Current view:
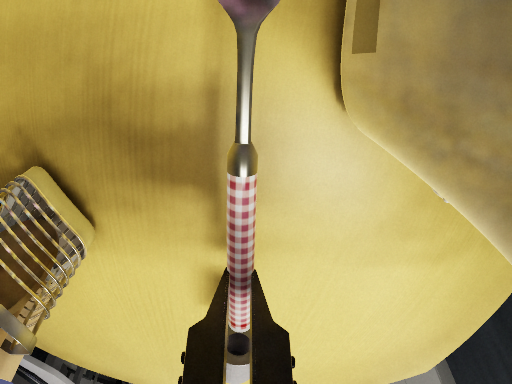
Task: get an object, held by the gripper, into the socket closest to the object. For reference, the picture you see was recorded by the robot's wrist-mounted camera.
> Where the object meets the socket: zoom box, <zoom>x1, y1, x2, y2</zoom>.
<zoom>180, 260, 300, 380</zoom>
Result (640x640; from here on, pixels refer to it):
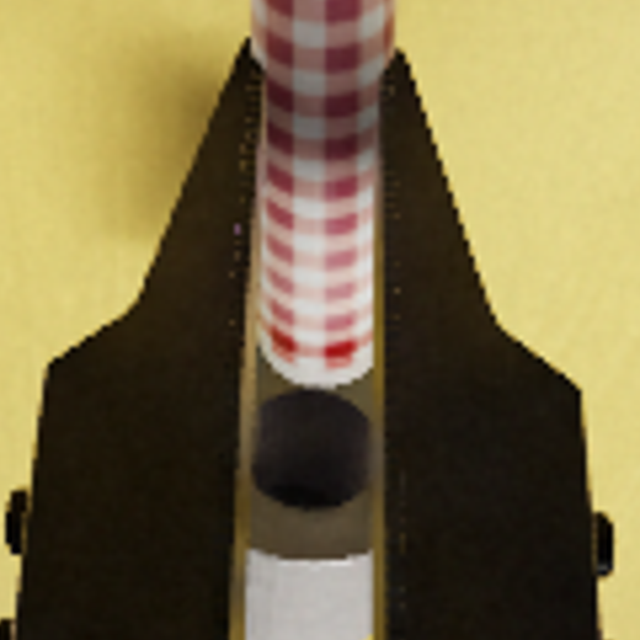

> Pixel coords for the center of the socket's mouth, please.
[309, 448]

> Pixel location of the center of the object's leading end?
[321, 340]

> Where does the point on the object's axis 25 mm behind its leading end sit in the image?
[322, 213]

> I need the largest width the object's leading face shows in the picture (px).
125

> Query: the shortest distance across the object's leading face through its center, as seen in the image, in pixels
102

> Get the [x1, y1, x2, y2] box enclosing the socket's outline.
[238, 389, 379, 509]

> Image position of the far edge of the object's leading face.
[329, 290]

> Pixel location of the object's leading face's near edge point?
[313, 392]

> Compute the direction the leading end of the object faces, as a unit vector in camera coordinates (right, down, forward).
[-0.05, 0.87, 0.49]

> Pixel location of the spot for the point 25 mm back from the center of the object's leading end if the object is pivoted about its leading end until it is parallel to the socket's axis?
[341, 213]

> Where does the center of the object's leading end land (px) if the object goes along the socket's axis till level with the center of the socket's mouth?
[307, 427]

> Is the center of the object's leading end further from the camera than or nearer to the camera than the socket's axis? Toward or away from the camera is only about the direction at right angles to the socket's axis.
further

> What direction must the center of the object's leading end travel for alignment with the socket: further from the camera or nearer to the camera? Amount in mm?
2.9 mm nearer

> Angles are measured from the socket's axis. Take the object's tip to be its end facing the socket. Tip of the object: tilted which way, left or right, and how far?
4° to the right

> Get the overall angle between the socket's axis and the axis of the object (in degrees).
4
